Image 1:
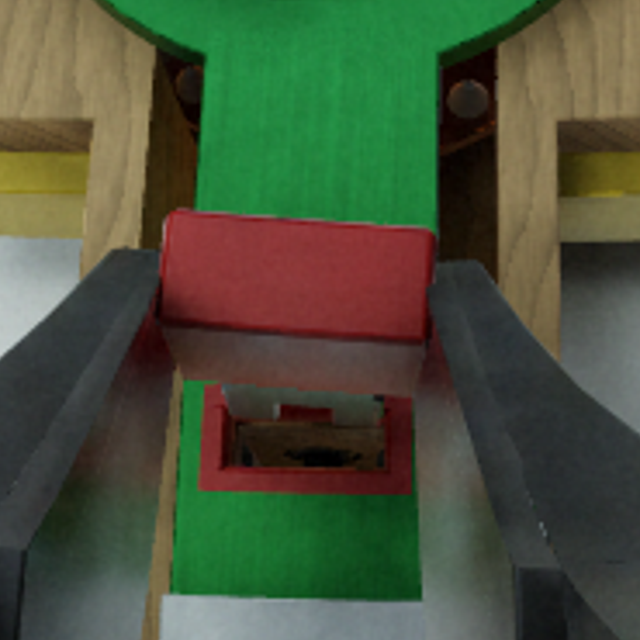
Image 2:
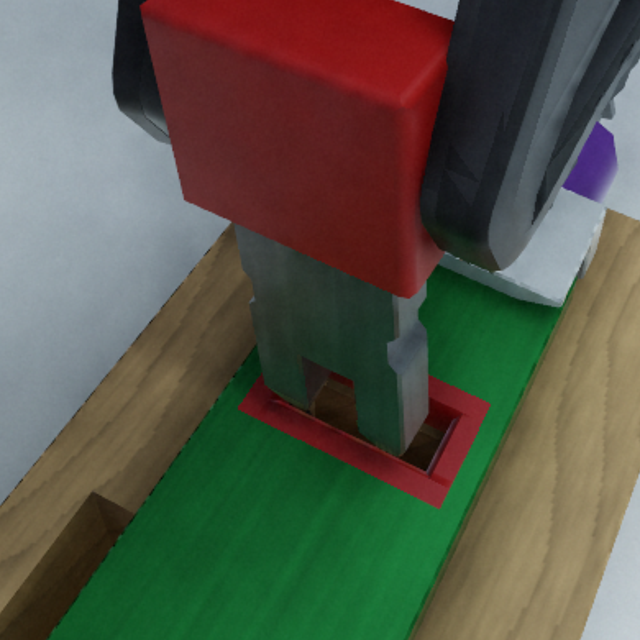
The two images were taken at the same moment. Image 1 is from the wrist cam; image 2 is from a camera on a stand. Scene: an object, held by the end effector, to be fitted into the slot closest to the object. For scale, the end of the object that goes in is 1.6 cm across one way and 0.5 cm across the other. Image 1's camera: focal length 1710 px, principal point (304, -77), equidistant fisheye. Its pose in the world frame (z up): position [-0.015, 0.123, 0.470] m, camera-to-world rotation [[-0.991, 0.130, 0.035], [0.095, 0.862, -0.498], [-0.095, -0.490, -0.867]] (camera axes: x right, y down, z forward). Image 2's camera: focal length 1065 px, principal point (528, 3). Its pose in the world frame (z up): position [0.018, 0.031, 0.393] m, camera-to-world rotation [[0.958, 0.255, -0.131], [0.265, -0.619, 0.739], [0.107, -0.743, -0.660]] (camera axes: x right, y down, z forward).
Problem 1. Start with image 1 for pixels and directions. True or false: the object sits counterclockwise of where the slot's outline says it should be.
False.
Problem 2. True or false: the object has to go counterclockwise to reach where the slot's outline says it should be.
True.
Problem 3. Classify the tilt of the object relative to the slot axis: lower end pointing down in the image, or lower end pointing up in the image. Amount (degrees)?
up, 2°
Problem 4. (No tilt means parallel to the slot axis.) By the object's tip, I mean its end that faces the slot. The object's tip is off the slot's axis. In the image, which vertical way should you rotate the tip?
Down
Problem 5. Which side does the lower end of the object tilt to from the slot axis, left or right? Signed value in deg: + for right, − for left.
-4
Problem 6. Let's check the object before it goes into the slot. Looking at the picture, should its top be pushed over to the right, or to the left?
Left
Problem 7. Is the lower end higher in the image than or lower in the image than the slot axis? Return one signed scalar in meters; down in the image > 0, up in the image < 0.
-0.0031
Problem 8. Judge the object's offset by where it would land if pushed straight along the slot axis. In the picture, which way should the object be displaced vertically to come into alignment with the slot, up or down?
Down
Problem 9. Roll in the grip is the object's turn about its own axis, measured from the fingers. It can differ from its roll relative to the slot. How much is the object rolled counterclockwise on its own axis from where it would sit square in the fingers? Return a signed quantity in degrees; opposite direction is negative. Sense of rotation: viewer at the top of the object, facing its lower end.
-2
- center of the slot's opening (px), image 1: (305, 439)
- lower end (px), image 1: (307, 406)
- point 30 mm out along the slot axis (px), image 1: (275, 371)
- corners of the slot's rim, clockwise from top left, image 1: (227, 409), (387, 411), (385, 470), (224, 467)
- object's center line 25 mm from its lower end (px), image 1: (303, 353)
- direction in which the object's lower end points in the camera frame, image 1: [0.02, 0.47, 0.88]
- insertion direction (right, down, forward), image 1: [0.09, 0.49, 0.87]
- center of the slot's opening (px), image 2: (366, 406)
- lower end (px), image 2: (348, 419)
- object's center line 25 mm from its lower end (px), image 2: (330, 260)
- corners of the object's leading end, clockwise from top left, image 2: (297, 375), (419, 435), (401, 465), (278, 402)
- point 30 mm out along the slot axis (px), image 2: (368, 231)
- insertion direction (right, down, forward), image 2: [-0.11, 0.74, 0.66]
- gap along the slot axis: 0.0026 m
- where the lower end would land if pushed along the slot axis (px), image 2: (348, 431)
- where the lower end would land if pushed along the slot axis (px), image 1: (309, 412)
